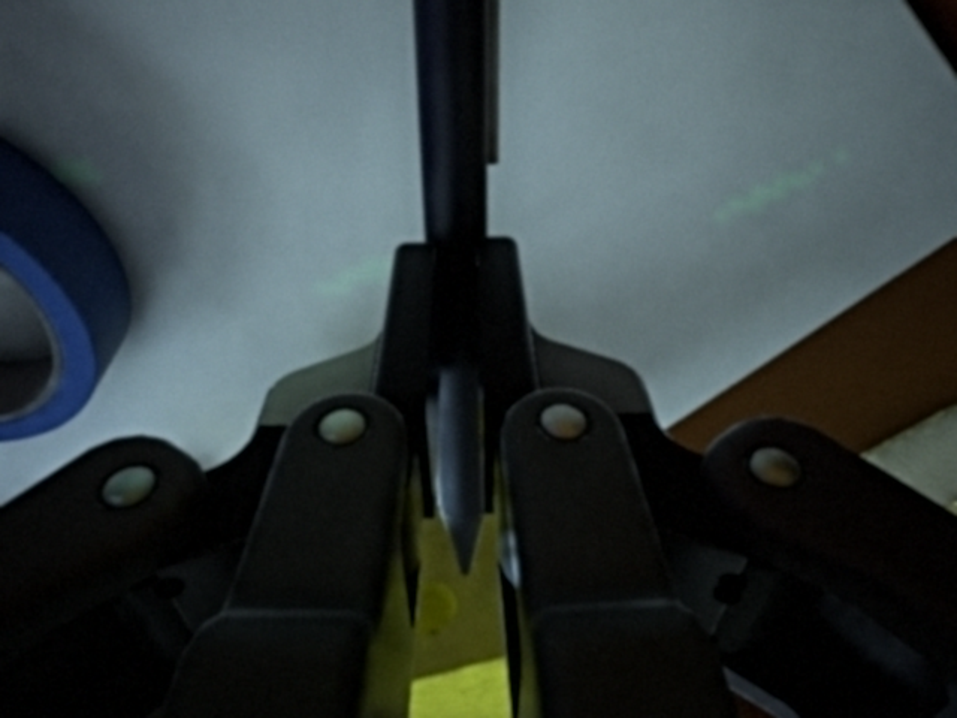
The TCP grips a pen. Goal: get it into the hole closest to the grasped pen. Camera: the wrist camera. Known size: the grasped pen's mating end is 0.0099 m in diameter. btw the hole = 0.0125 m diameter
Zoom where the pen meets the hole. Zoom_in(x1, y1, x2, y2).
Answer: zoom_in(360, 460, 600, 700)
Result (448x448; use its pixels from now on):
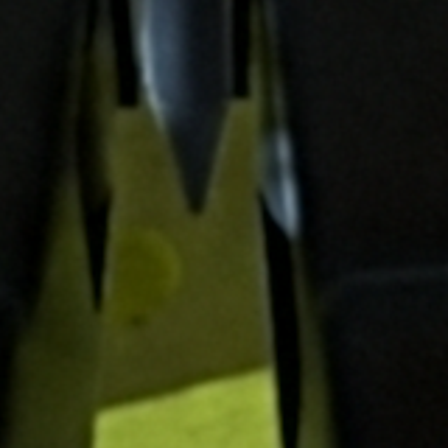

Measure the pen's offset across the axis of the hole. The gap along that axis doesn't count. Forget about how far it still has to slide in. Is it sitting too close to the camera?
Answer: Yes

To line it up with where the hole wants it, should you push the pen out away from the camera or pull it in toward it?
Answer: Push out

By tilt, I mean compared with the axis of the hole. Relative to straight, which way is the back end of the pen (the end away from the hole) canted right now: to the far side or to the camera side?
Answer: Far side

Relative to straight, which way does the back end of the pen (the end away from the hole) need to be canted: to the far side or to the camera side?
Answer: Camera side

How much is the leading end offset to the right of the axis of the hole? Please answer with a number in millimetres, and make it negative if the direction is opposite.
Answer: 8.7

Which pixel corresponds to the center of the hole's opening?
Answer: [128, 273]

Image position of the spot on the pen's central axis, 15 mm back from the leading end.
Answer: [194, 108]

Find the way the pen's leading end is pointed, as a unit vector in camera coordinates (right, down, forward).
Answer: [0.01, 0.87, 0.49]

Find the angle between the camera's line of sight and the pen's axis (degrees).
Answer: 42

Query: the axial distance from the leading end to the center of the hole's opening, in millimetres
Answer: 19.3

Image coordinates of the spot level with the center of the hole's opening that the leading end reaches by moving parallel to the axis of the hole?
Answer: [198, 283]
